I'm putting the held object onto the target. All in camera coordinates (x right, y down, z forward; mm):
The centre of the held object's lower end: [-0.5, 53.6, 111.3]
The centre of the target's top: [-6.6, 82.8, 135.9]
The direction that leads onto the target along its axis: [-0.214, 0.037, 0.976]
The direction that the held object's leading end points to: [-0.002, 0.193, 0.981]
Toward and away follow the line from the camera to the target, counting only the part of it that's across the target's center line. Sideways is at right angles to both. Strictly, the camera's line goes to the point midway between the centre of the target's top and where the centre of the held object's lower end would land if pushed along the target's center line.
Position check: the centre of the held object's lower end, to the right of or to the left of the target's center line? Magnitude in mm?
Right, 10.3 mm
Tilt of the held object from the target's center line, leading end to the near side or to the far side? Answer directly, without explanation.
Far side
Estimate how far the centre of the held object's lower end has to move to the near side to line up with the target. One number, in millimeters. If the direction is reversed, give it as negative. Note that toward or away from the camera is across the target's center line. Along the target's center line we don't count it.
-26.3
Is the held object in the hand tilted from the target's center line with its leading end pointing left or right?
Right
